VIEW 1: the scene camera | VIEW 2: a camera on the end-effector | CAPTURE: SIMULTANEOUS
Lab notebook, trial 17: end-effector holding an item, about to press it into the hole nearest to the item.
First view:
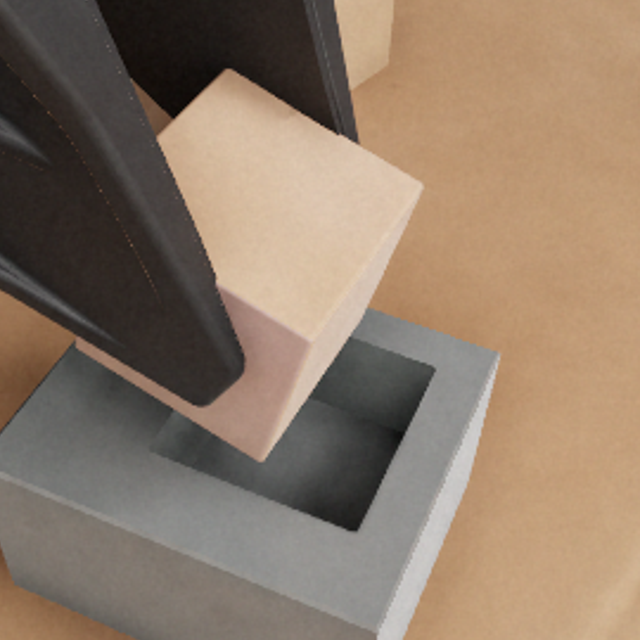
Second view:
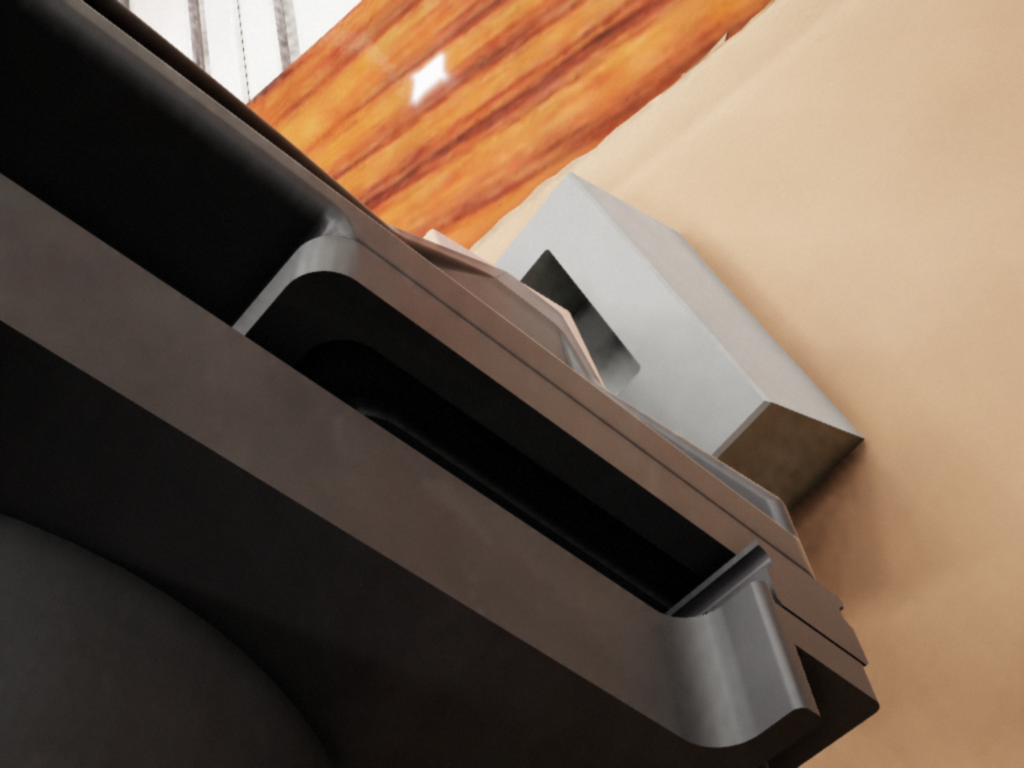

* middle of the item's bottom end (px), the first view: (225,331)
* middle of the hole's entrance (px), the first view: (298,407)
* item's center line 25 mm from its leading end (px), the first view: (260,215)
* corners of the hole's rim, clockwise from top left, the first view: (249,300), (437,367), (356,533), (146,450)
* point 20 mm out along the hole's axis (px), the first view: (302,306)
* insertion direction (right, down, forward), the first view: [-0.06, 0.66, 0.75]
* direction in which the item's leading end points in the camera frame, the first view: [-0.26, 0.53, 0.81]
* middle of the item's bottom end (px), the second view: (533,433)
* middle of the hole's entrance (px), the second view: (533,373)
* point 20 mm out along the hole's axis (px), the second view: (448,346)
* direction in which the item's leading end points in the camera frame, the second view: [0.71, 0.38, 0.59]
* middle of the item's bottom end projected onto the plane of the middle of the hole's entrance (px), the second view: (558,440)
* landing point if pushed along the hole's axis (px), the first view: (226,362)

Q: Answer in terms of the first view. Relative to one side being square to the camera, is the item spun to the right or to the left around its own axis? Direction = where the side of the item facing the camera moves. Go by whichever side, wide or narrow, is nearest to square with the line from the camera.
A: left

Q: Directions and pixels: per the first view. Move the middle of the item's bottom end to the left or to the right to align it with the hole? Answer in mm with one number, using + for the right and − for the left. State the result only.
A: +9.9

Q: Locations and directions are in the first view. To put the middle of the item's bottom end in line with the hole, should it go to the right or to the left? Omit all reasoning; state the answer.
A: right

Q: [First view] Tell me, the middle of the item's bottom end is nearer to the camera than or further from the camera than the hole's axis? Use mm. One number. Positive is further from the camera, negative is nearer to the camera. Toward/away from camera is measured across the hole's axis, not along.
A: +8.1

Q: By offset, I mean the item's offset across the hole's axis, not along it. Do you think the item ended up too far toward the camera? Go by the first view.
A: No

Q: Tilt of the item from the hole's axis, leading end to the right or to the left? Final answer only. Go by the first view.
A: left

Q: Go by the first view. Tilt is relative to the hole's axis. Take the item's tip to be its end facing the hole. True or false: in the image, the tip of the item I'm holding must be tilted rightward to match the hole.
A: True

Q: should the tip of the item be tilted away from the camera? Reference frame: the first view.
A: no

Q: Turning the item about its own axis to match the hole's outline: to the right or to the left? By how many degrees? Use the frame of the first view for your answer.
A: right, 4 degrees

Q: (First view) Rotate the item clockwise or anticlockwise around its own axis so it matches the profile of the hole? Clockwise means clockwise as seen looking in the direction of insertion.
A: anticlockwise

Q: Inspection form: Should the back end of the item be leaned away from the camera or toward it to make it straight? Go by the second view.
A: The back end should be leaned 10° toward the camera.

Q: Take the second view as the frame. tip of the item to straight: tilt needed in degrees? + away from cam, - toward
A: +10°
